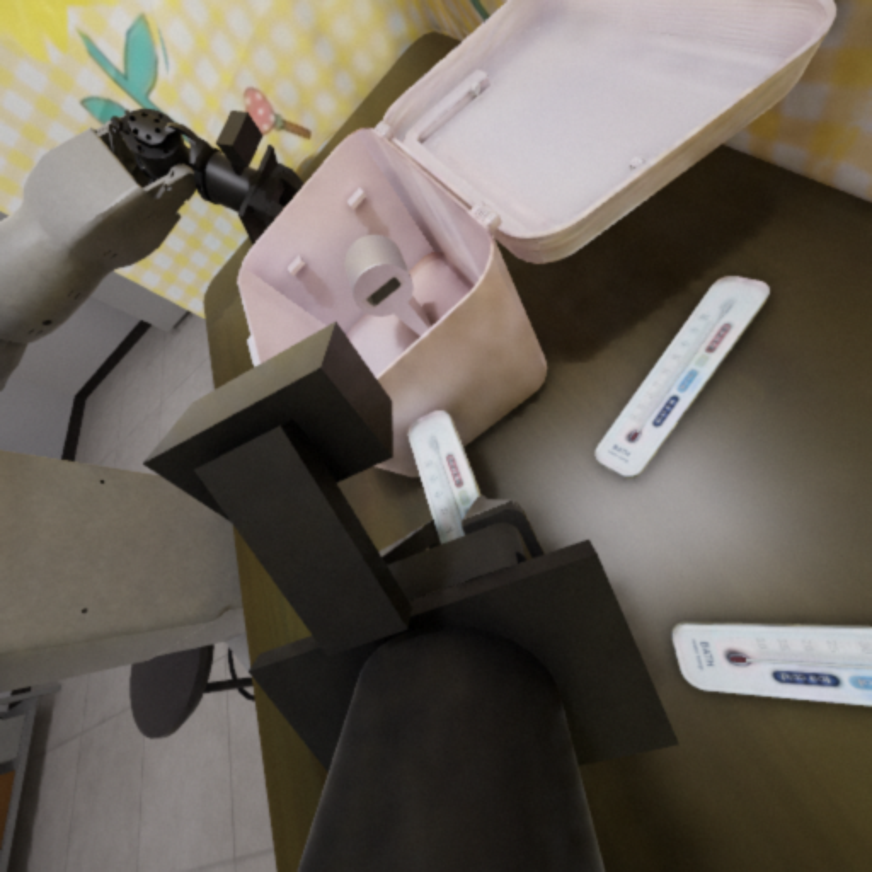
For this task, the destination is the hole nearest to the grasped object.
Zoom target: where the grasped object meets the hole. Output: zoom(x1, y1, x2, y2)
zoom(230, 180, 550, 500)
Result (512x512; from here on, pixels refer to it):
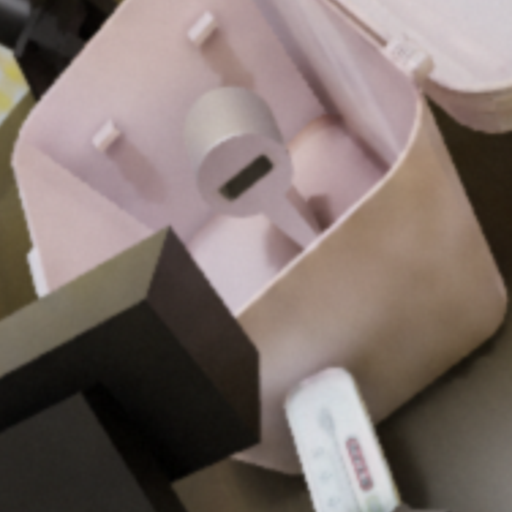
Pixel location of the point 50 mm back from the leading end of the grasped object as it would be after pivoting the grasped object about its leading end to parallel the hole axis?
(354, 491)
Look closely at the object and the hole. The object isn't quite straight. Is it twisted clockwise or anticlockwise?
clockwise
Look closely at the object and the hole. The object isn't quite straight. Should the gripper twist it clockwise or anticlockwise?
anticlockwise
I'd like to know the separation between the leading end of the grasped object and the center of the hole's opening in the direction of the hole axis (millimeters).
122.8 mm
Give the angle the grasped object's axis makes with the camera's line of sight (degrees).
61°
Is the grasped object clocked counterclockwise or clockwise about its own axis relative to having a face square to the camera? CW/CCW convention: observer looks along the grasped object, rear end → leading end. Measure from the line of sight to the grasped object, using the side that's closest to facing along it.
Counterclockwise
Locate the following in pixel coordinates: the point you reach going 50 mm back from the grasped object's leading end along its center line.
(354, 493)
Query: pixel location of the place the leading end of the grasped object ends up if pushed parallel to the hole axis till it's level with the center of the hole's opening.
(248, 183)
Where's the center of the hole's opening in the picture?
(246, 178)
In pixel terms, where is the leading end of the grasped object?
(315, 379)
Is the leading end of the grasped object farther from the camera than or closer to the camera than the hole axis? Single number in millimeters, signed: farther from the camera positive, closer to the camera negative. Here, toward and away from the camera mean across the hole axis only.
2.8
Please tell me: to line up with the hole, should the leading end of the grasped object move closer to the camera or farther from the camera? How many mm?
Closer, 2.8 mm
